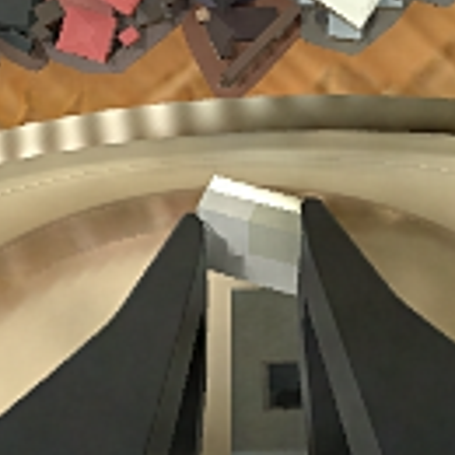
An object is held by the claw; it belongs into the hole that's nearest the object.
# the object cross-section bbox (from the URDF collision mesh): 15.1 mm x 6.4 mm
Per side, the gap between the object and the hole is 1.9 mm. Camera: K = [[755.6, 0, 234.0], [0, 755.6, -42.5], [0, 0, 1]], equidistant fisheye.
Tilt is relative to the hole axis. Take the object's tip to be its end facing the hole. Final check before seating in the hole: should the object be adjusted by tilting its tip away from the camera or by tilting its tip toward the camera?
It should be adjusted by tilting its tip 9° toward the camera.
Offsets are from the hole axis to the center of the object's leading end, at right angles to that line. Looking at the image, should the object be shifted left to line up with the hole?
No
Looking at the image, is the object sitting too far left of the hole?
Yes
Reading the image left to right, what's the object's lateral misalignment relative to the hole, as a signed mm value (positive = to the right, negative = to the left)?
-12.0 mm
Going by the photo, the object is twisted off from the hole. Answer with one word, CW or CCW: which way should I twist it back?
CCW
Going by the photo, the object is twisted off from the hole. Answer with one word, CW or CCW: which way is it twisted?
CW
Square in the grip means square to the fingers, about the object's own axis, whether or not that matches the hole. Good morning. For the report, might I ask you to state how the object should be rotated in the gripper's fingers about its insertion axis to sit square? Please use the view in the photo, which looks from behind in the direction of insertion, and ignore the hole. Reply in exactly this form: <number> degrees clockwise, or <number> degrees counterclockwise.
20 degrees counterclockwise
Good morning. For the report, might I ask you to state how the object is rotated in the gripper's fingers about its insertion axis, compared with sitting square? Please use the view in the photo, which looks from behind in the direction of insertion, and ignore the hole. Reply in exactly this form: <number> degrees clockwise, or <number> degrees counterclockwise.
20 degrees clockwise
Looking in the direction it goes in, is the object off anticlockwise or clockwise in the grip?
clockwise
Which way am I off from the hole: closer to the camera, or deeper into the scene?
Deeper into the scene.
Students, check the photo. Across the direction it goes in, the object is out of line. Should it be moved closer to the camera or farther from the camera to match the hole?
Closer
